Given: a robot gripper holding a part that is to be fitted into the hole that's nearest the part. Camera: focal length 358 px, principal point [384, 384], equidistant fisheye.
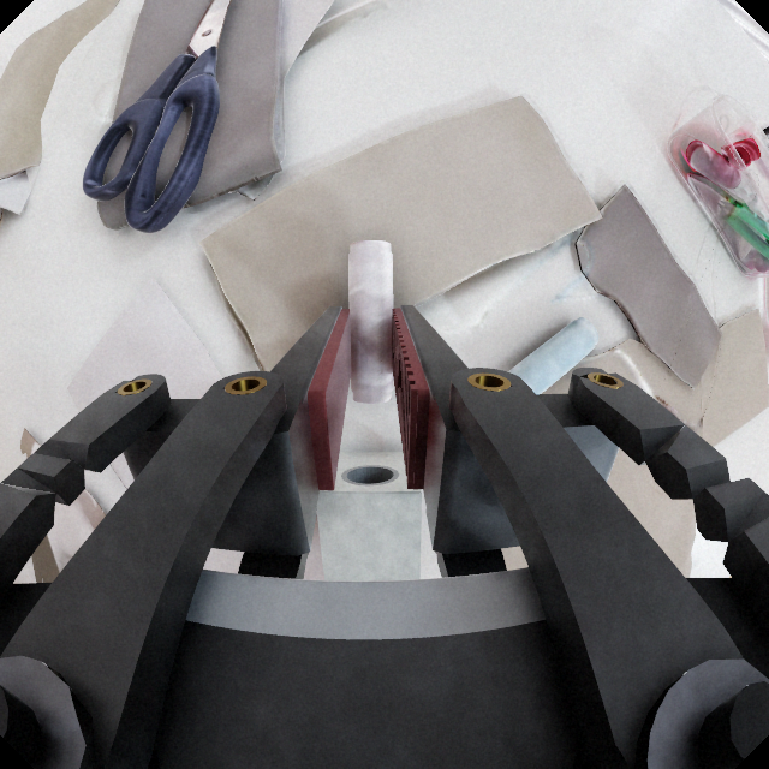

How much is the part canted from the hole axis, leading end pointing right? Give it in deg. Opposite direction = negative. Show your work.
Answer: Leading end at [372, 399]
50 mm back along its center line: [370, 257]
If it were straight, that would be at [369, 259]
The difference has a component of 1.4 px right
At about 2.86 px/mm, that's 1.4 / 2.86 = 0.5 mm
Its back end leans asin(0.5 / 50) = 1° that way, so its leading end points left
Final answer: -1

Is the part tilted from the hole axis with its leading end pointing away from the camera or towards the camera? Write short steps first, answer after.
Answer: If it were straight, the part would be seen about 81° from end-on
It's seen about 77° from end-on
Its back end leans 81 - 77 = 4° towards the camera, so its leading end points away from the camera
Final answer: away

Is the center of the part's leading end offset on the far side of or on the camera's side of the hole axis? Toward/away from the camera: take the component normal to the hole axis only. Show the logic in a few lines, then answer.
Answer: Leading end at [372, 399], hole at [370, 474]
Gap along the axis ≈ 26.7 mm
Pushed straight in, it lands at [374, 469]
Its miss has a component of 5.1 px away from the camera
Scale that way ≈ 0.96 px/mm
Offset = 5.1 / 0.96 = 5.3 mm
Final answer: far side

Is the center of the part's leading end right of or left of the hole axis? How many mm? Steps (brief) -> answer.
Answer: Leading end at [372, 399], hole at [370, 474]
Gap along the axis ≈ 26.7 mm
Pushed straight in, it lands at [374, 469]
Its miss has a component of 4.6 px right
Scale that way ≈ 2.73 px/mm
Offset = 4.6 / 2.73 = 1.7 mm
Final answer: right, 1.7 mm
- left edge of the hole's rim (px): [346, 475]
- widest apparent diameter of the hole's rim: 47 px
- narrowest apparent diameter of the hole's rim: 17 px
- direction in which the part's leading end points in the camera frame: [0.01, 0.98, 0.19]
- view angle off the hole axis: 69°
